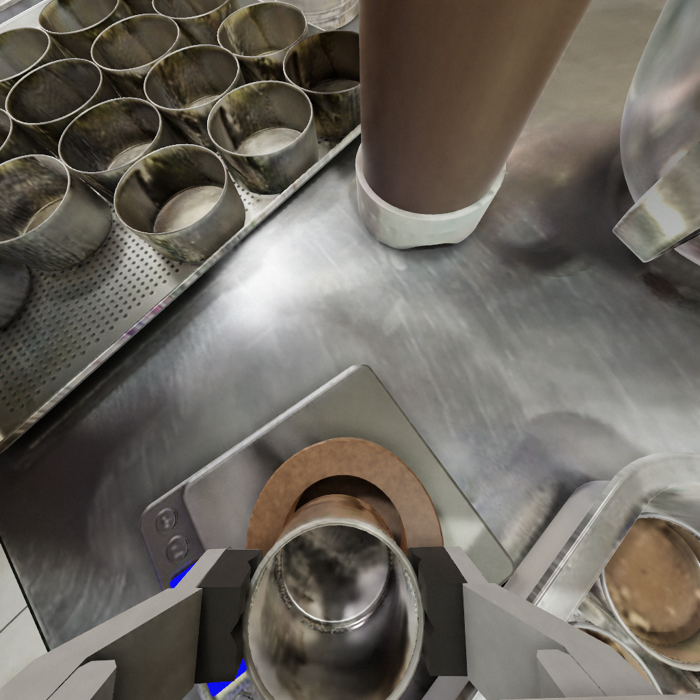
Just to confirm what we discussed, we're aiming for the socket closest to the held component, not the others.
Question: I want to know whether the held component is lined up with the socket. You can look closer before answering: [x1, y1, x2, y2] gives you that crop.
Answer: [140, 370, 470, 700]
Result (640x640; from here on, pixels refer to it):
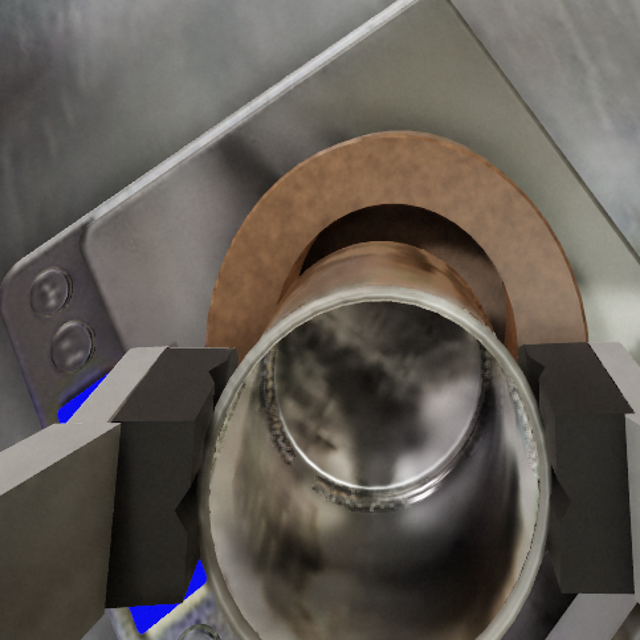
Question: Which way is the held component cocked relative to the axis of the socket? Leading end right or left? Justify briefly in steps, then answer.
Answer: Leading end at [378, 364]
20 mm back along its center line: [376, 460]
If it were straight, that would be at [361, 440]
The difference has a component of 18.7 px right
At about 7.95 px/mm, that's 18.7 / 7.95 = 2.4 mm
Its back end leans asin(2.4 / 20) = 7° that way, so its leading end points left
Answer: Left
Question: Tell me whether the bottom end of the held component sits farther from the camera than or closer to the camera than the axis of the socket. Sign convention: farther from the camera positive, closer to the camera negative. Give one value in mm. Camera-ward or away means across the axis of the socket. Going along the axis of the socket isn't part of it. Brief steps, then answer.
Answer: Leading end at [378, 364], socket at [393, 338]
Gap along the axis ≈ 3.4 mm
Pushed straight in, it lands at [381, 354]
Its miss has a component of 19.0 px farther from the camera
Scale that way ≈ 6.72 px/mm
Offset = 19.0 / 6.72 = 2.8 mm
Answer: 2.8
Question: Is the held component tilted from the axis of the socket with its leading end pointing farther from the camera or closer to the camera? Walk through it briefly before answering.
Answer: If it were straight, the held component would be seen about 23° from end-on
It's seen about 28° from end-on
Its back end leans 28 - 23 = 5° farther from the camera, so its leading end points closer to the camera
Answer: Closer
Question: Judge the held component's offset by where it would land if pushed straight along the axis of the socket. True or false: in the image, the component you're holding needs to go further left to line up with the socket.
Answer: False
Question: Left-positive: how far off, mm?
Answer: 1.5 mm
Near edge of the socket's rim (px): [420, 207]
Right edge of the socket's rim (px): [516, 375]
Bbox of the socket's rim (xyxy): [272, 203, 517, 492]
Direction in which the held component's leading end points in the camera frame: [-0.04, 0.18, 0.98]
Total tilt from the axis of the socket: 8°
